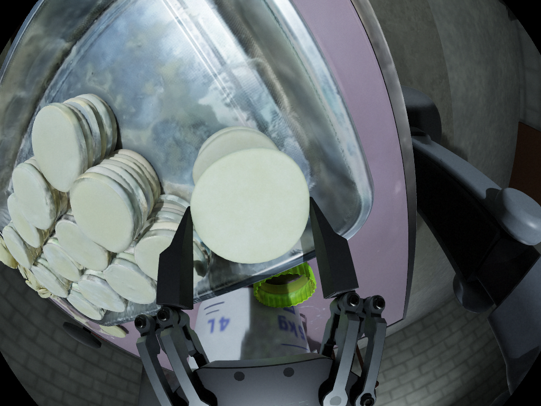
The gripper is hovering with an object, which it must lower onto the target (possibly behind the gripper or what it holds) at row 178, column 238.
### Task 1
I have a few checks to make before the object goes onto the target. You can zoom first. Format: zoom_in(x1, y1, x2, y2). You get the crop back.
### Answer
zoom_in(160, 50, 380, 270)
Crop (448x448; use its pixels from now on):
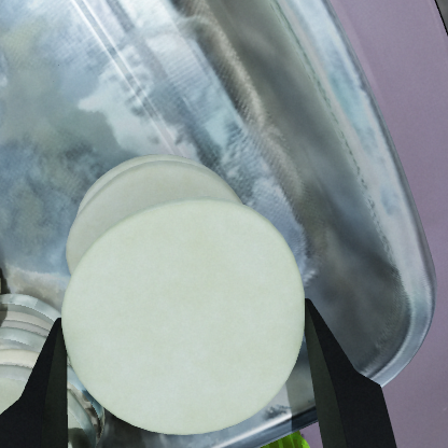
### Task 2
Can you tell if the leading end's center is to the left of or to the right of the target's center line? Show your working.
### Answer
Leading end at (185, 318), target at (159, 261)
Gap along the axis ≈ 41.1 mm
Pushed straight on, it lands at (184, 261)
Its miss has a component of 25.5 px to the right
Scale that way ≈ 2.58 px/mm
Offset = 25.5 / 2.58 = 9.9 mm
=> right
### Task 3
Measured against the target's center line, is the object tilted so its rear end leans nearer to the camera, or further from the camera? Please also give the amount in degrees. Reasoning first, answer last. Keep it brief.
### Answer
Leading end at (185, 318)
10 mm back along its center line: (186, 330)
If it were straight, that would be at (186, 337)
The difference has a component of 6.5 px nearer to the camera
At about 2.89 px/mm, that's 6.5 / 2.89 = 2.2 mm
Its rear end leans asin(2.2 / 10) = 13° that way, so its leading end points further from the camera
=> nearer, 13 degrees
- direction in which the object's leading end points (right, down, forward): [-0.09, -0.32, 0.94]
